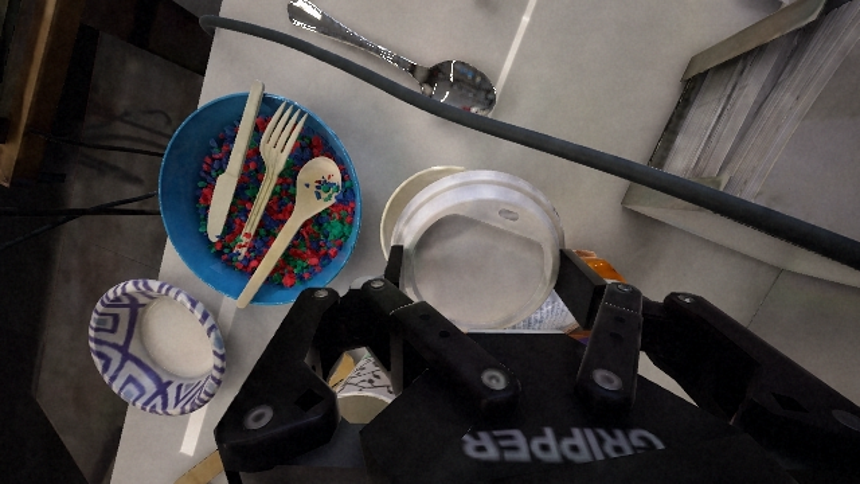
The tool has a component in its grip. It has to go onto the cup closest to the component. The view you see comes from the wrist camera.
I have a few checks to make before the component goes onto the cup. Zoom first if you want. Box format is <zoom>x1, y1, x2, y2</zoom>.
<zoom>320, 70, 650, 400</zoom>
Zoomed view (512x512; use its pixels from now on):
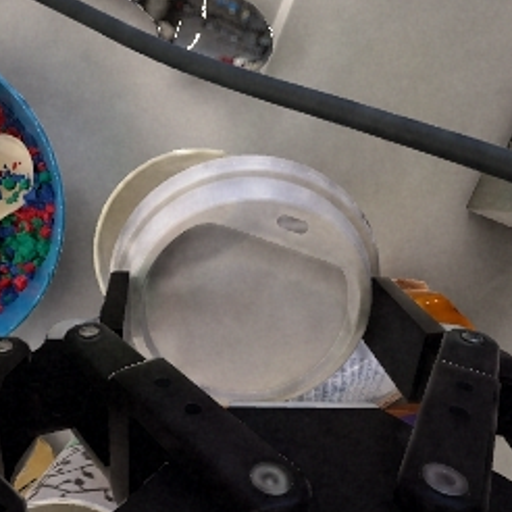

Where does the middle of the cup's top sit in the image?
(196, 255)

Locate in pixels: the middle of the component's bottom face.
(242, 288)

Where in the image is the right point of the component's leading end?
(377, 287)

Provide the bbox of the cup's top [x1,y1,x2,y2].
[93, 148, 303, 354]

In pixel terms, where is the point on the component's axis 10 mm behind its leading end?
(245, 302)

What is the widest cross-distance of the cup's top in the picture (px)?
211

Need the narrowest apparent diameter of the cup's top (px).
205

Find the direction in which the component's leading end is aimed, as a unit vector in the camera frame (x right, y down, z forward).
[0.03, -0.42, 0.91]

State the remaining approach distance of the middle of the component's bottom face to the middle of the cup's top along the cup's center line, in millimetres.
Hard to tell from nearly end-on: probably 29 to 51 mm. A side view would help.

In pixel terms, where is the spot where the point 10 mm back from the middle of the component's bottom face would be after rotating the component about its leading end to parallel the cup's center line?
(244, 294)

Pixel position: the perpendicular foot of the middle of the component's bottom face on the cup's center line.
(192, 270)

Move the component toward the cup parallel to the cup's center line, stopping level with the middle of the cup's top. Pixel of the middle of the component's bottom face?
(237, 269)

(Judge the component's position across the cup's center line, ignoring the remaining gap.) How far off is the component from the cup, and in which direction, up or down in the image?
5.9 mm down

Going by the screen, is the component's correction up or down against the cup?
The correction is up on the screen.

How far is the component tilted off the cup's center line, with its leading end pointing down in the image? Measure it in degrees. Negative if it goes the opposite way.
-16
